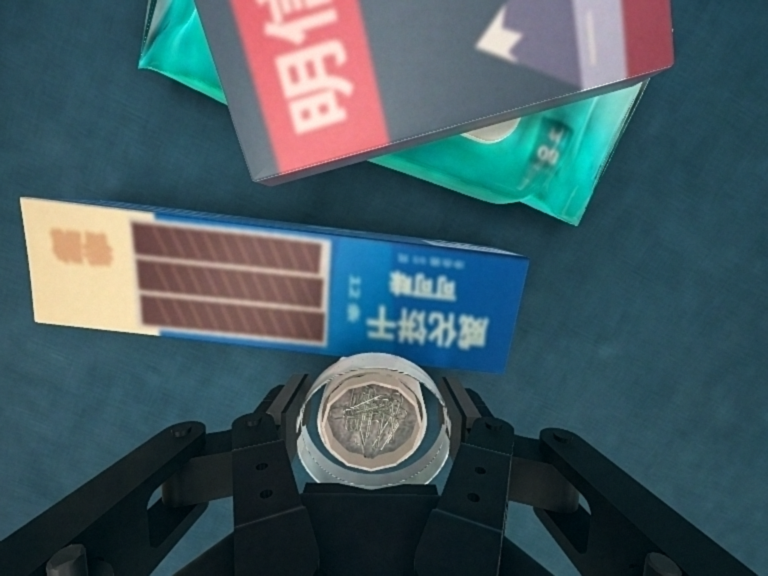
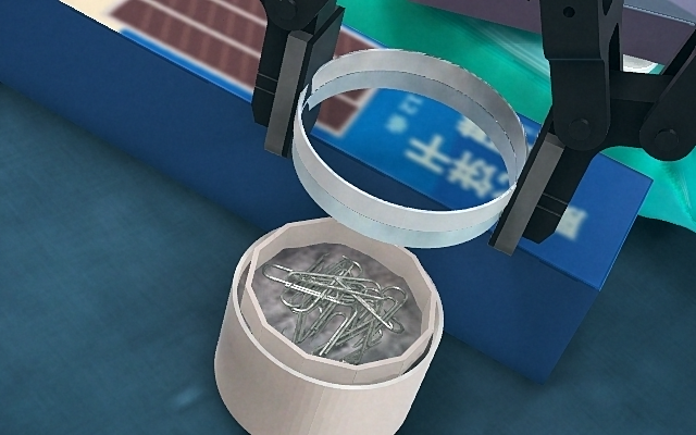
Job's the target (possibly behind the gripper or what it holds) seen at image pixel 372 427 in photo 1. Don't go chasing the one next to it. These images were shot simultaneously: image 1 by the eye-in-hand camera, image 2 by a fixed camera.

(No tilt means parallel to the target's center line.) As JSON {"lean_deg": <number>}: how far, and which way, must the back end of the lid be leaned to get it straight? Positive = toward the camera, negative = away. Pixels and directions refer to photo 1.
{"lean_deg": 2}

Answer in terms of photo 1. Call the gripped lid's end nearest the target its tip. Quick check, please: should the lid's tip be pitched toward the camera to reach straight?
No

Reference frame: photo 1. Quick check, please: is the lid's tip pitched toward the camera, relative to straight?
Yes

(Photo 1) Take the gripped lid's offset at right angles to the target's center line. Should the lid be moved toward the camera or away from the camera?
away from the camera

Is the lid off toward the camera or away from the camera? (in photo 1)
toward the camera

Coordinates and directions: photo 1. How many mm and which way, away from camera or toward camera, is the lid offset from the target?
23.6 mm toward the camera.

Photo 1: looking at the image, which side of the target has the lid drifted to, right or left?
right

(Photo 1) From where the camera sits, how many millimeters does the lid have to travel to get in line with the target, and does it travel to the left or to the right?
0.8 mm, to the left

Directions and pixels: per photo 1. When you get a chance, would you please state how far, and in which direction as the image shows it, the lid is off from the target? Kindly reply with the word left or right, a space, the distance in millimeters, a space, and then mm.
right 0.8 mm
